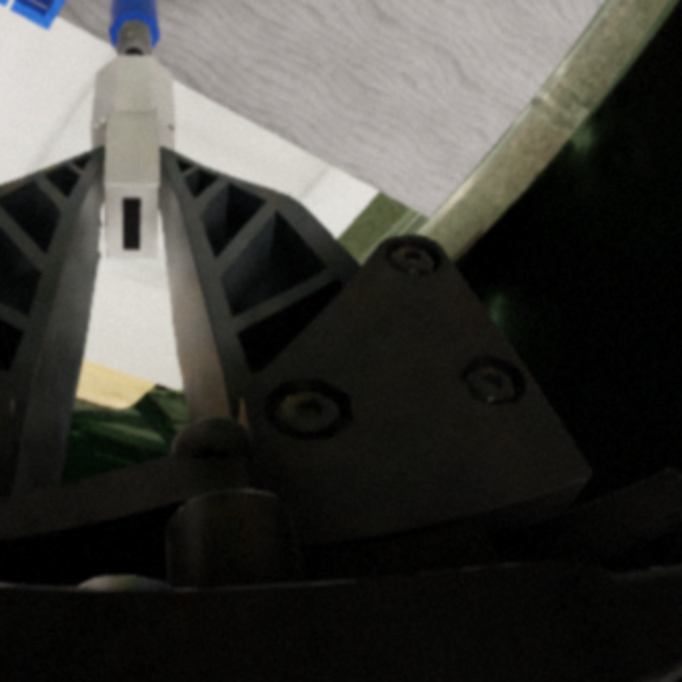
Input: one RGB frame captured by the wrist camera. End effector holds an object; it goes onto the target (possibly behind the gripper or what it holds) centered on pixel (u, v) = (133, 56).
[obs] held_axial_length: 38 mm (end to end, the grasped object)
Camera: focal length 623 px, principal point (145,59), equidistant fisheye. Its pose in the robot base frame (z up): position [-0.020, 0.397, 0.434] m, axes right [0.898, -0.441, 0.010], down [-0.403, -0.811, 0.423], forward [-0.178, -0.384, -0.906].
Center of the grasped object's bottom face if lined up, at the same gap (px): (133,82)

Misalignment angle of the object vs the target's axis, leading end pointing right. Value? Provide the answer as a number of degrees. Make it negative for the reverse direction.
0

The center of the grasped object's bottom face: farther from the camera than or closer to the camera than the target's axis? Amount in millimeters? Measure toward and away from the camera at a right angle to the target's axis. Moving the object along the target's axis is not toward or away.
0.7 mm farther

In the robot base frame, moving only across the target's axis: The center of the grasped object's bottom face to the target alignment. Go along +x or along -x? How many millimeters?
0.2 mm +x

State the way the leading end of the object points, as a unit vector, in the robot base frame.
[0.09, 0.17, -0.98]
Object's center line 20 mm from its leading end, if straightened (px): (133,134)
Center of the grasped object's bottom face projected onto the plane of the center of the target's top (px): (134,59)

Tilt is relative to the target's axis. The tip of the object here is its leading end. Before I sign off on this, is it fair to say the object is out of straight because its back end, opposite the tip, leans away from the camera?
Yes

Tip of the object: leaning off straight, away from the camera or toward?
Toward
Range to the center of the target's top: 14.4 cm
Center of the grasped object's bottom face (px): (134,84)

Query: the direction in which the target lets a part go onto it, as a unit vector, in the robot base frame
[0.00, 0.00, -1.00]
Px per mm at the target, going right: 4.3
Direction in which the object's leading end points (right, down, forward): [0.00, -0.59, 0.81]

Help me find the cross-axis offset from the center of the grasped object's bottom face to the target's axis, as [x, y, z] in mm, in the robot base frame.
[0.2, 0.7, 0.0]

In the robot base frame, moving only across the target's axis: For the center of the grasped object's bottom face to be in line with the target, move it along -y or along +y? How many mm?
0.7 mm +y
